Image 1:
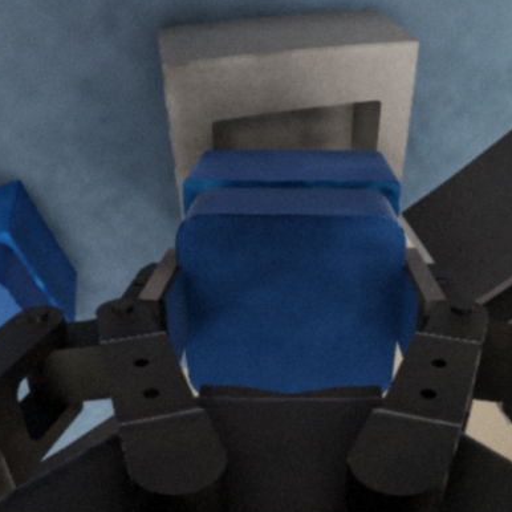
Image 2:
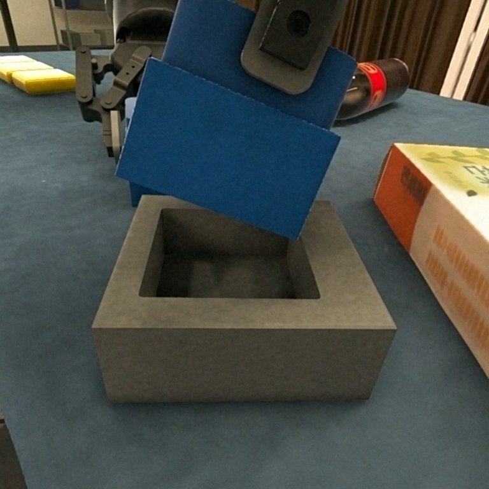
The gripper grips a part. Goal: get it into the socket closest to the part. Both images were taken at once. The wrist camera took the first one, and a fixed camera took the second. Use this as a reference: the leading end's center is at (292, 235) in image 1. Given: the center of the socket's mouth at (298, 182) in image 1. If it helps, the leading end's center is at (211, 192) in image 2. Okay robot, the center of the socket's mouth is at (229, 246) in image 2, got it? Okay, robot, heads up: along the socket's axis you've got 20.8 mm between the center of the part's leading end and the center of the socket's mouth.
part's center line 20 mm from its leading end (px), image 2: (228, 145)
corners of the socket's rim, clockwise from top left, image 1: (210, 120), (381, 99), (367, 231), (223, 257)
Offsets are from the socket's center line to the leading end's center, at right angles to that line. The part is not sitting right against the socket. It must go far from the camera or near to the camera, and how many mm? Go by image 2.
Near to the camera, by 8 mm.
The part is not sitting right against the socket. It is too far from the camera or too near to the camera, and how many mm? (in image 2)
Too far from the camera, by 8 mm.
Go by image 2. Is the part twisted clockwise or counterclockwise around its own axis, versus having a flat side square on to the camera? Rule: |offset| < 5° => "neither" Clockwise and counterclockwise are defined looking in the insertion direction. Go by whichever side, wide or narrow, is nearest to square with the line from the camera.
neither
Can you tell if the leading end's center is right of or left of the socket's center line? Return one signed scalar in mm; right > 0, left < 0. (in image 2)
-8
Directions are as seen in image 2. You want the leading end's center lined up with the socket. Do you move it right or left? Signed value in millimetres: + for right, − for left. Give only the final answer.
8
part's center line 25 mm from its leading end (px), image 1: (291, 264)
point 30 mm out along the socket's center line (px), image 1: (322, 230)
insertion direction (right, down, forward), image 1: [-0.28, -0.56, 0.78]
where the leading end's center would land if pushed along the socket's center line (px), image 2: (211, 235)
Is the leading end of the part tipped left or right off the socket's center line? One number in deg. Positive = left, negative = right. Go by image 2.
18
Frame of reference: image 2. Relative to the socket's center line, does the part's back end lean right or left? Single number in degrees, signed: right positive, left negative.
18
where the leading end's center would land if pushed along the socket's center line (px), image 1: (278, 202)
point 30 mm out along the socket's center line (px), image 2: (232, 181)
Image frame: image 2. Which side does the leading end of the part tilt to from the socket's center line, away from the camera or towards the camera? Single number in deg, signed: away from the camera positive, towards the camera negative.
-16
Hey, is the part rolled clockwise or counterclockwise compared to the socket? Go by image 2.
clockwise
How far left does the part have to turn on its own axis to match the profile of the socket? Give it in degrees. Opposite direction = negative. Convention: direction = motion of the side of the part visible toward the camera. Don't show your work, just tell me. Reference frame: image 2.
-3
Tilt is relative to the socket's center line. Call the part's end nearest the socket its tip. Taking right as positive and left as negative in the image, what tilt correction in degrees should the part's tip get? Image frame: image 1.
-8°
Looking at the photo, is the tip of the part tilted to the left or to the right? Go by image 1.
To the right.
